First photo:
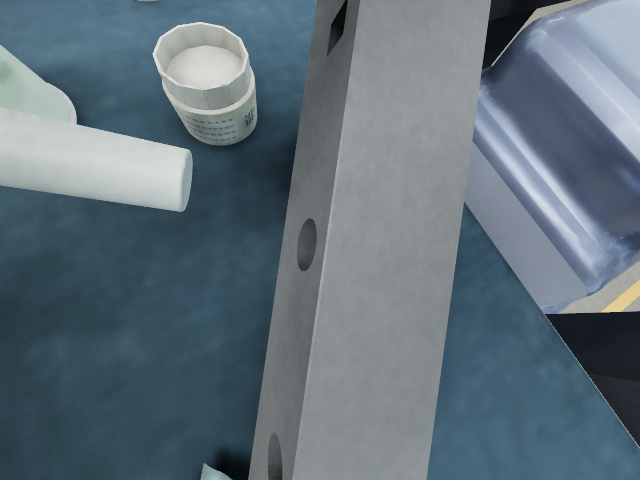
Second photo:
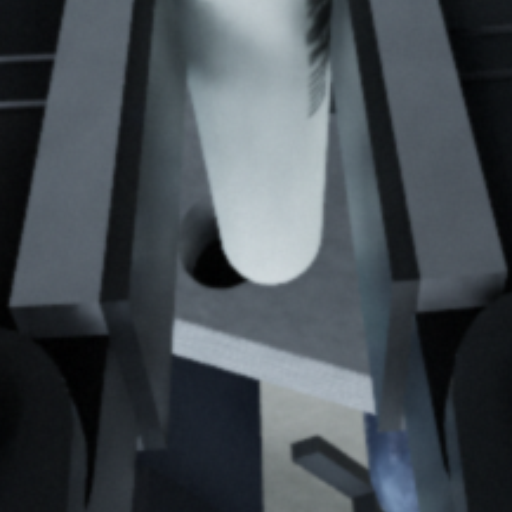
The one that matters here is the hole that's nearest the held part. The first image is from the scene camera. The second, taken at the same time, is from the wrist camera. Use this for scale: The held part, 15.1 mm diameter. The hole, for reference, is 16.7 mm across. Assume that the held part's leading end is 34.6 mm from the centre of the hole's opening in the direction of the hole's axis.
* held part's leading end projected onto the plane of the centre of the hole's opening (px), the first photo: (316, 207)
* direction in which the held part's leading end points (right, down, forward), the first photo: [0.93, 0.13, 0.35]
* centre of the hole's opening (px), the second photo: (222, 239)
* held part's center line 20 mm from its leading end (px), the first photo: (86, 162)
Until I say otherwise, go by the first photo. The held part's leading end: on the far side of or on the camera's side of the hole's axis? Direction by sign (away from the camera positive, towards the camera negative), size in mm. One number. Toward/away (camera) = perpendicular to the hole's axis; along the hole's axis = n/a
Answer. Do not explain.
-4
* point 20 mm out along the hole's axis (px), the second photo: (214, 209)
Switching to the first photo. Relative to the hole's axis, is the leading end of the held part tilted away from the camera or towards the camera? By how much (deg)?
3 degrees towards
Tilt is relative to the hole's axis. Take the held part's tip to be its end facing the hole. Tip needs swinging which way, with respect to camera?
Away from the camera.
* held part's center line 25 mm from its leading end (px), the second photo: (267, 172)
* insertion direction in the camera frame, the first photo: [0.91, 0.13, 0.40]
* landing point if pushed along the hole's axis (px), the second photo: (276, 281)
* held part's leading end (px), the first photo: (187, 181)
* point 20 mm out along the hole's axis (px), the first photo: (240, 235)
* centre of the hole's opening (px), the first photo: (305, 244)
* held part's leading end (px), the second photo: (271, 231)
